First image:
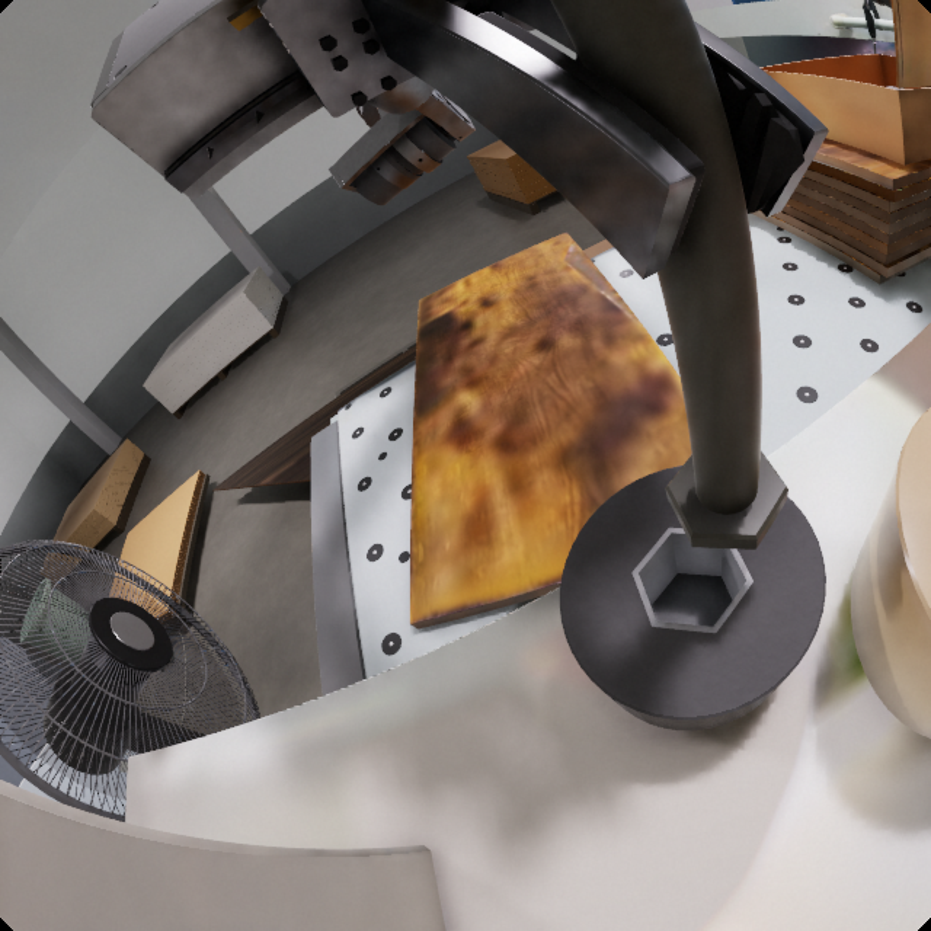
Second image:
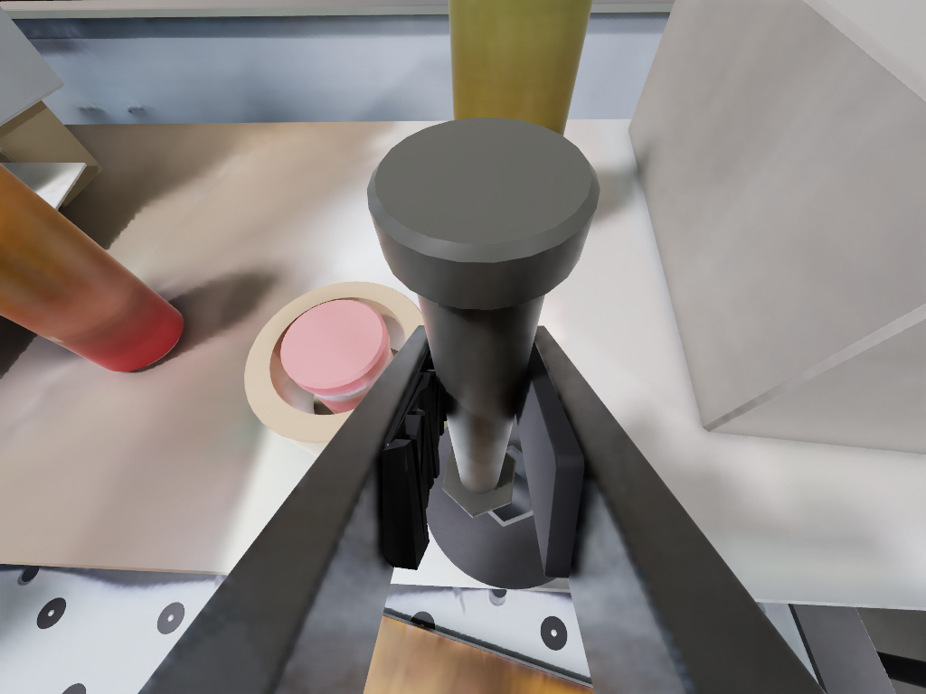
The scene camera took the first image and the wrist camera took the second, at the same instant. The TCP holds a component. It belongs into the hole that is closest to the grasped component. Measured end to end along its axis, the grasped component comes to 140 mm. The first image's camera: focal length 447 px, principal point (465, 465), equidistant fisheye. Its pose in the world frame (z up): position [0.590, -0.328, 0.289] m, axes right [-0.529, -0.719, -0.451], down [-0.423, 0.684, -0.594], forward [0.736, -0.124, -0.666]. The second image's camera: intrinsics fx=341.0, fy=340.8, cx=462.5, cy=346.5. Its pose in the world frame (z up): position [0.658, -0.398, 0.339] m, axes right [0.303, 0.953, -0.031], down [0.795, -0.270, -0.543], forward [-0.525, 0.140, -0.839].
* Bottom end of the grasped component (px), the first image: (726, 501)
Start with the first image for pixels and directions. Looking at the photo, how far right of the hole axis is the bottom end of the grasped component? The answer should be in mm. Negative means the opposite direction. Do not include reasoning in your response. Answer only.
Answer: 11.0
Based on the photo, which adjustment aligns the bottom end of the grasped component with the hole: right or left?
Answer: Left
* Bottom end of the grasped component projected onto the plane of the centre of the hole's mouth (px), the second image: (478, 488)
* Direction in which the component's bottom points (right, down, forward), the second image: [0.03, 0.53, 0.85]
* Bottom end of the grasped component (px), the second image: (479, 476)
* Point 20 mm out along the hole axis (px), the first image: (689, 549)
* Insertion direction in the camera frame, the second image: [0.03, 0.54, 0.84]
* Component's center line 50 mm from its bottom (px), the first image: (717, 356)
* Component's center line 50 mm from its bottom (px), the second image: (481, 443)
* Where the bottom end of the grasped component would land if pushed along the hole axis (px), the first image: (725, 546)
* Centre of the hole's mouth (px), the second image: (508, 483)
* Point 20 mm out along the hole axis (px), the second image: (511, 474)
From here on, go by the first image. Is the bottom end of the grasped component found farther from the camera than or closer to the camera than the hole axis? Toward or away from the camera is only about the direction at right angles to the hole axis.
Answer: Farther
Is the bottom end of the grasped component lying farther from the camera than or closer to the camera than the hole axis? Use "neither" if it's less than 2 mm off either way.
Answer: Farther
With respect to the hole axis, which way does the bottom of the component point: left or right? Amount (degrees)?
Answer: Right, 1°
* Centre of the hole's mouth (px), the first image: (691, 577)
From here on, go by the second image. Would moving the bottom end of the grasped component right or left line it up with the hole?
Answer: Right
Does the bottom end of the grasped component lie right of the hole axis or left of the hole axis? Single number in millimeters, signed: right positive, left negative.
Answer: -15.0
